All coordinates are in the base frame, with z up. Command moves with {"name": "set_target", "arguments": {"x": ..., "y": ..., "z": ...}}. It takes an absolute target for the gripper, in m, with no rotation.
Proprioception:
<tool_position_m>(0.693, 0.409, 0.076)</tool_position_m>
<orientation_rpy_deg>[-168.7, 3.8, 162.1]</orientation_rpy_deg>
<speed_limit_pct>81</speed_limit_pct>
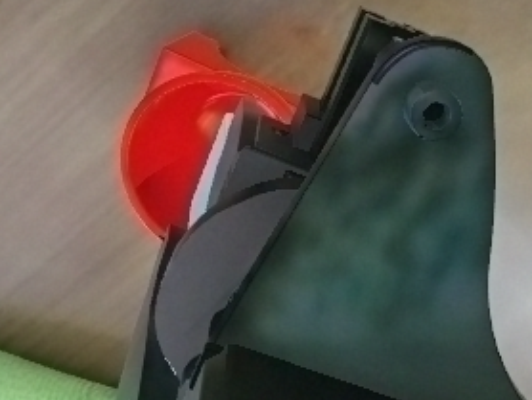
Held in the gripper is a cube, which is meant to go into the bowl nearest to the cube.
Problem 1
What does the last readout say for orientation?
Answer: [-168.7, 3.8, 162.1]

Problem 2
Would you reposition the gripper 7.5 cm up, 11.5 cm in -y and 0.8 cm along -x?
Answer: {"name": "set_target", "arguments": {"x": 0.685, "y": 0.294, "z": 0.151}}

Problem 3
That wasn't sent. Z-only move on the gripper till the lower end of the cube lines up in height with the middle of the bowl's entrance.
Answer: {"name": "set_target", "arguments": {"x": 0.693, "y": 0.409, "z": 0.068}}
